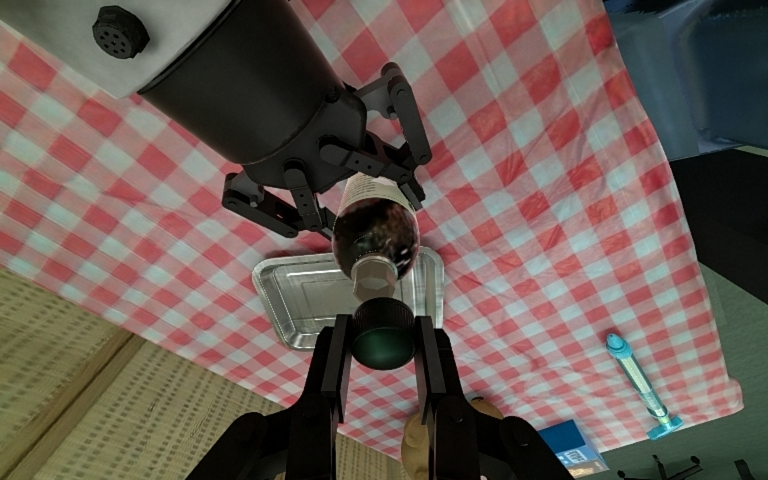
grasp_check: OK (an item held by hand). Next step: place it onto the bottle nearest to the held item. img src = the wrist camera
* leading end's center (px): (383, 320)
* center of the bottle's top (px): (374, 291)
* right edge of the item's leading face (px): (414, 321)
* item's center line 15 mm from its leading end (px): (383, 345)
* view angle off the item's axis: 45°
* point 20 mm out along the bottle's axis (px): (373, 318)
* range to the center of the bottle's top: 16.4 cm
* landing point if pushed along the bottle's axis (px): (383, 283)
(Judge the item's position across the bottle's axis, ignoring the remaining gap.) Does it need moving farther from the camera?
Yes.
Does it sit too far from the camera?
No.
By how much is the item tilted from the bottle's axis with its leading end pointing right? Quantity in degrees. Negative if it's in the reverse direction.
+1
